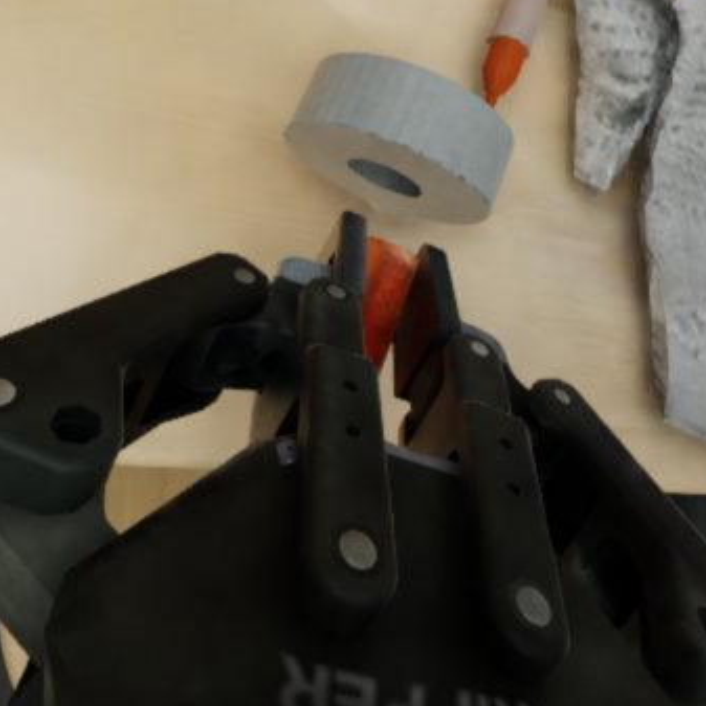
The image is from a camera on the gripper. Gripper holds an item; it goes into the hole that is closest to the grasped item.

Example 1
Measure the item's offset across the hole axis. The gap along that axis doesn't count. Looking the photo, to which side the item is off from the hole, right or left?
Right
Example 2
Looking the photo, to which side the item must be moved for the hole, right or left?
Left
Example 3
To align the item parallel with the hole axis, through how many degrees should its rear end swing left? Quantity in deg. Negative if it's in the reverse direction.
+1
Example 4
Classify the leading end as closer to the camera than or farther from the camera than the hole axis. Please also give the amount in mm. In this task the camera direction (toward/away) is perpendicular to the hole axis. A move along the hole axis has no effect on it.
Closer, 10.7 mm
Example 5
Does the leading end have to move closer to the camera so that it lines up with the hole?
No
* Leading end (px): (387, 248)
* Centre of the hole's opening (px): (385, 178)
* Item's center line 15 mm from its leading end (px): (367, 303)
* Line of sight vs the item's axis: 79°
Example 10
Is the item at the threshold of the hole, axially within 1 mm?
No
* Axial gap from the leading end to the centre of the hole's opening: 20.8 mm
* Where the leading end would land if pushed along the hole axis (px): (415, 179)
